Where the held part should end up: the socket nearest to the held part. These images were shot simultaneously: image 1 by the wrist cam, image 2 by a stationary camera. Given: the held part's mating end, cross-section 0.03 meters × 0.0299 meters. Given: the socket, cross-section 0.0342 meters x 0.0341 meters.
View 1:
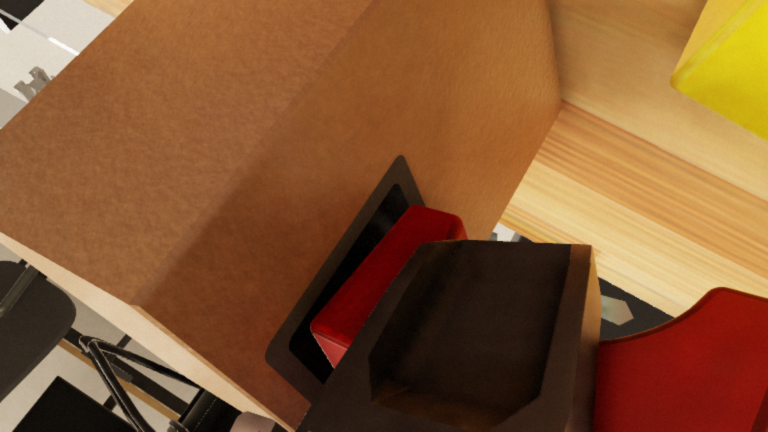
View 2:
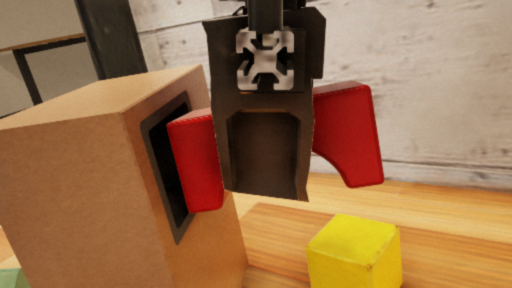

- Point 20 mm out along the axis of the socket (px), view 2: [237, 154]
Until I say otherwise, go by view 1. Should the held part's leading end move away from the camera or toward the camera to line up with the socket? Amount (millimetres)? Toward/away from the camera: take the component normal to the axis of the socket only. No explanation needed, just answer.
0.4 mm away
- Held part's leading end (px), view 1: [387, 313]
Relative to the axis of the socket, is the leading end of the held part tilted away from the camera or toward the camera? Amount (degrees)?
5.9° away
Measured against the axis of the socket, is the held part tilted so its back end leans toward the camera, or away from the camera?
Toward
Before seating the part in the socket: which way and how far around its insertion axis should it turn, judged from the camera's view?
counterclockwise 8.5°
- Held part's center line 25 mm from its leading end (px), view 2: [259, 145]
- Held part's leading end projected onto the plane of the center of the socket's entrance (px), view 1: [375, 308]
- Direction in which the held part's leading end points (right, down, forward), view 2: [-0.97, 0.18, 0.13]
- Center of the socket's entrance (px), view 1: [377, 306]
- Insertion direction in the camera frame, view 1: [-0.81, -0.26, 0.53]
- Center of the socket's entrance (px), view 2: [182, 161]
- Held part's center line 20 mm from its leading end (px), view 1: [481, 353]
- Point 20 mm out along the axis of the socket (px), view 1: [473, 347]
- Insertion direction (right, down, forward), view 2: [-0.97, 0.12, 0.21]
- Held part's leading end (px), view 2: [189, 158]
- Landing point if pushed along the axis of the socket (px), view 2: [182, 159]
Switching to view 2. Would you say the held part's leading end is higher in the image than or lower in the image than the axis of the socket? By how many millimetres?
0.5 mm higher
